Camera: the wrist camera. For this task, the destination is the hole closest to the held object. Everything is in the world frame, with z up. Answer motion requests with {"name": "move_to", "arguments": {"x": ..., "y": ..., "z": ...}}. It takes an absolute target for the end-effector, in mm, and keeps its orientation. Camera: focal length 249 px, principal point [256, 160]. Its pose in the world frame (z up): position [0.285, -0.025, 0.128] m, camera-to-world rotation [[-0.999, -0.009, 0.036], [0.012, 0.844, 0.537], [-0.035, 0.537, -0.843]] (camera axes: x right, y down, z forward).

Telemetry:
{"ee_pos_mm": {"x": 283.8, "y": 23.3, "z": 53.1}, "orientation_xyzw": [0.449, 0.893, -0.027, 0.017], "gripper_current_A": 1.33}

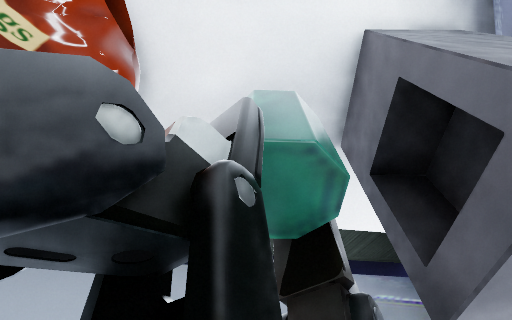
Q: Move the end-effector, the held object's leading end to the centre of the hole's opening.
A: {"name": "move_to", "arguments": {"x": 262.3, "y": 16.4, "z": 64.7}}

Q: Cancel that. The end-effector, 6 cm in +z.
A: {"name": "move_to", "arguments": {"x": 283.8, "y": 23.3, "z": 113.1}}
